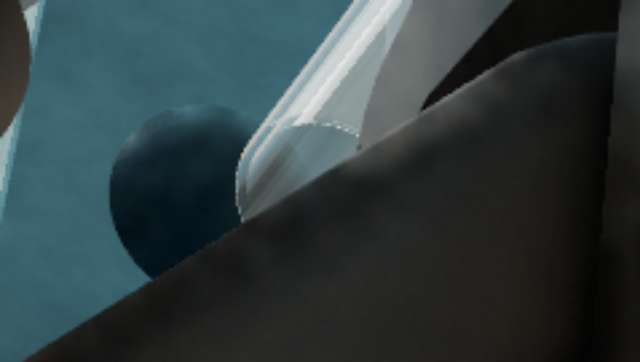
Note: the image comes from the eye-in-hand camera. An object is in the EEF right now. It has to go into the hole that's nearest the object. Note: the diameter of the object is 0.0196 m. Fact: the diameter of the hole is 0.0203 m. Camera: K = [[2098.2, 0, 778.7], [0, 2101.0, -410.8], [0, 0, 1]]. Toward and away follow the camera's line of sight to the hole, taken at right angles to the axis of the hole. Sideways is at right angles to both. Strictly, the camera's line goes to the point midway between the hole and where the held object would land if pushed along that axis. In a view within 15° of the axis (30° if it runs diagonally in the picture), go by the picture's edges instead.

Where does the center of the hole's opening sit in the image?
(216, 202)
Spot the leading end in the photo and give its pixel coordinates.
(330, 204)
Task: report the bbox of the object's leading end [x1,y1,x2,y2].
[234, 116, 422, 298]
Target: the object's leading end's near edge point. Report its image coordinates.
(277, 272)
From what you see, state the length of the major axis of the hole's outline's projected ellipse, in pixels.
218 px
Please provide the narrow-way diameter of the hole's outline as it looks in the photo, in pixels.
191 px
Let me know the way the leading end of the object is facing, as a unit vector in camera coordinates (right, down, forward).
[-0.54, 0.69, 0.48]
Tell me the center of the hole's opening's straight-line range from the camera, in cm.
21.0 cm
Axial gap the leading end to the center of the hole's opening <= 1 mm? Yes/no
Yes
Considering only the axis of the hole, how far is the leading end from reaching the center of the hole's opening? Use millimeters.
0.8 mm
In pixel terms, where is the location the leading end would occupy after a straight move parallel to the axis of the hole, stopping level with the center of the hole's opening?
(327, 208)
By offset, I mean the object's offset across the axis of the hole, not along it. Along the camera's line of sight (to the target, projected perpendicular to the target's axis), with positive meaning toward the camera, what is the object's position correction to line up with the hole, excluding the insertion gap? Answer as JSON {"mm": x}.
{"mm": 7.0}
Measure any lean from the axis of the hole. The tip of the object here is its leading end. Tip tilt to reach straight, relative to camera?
5° away from the camera.
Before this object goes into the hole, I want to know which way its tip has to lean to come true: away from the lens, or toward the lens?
Away from the lens
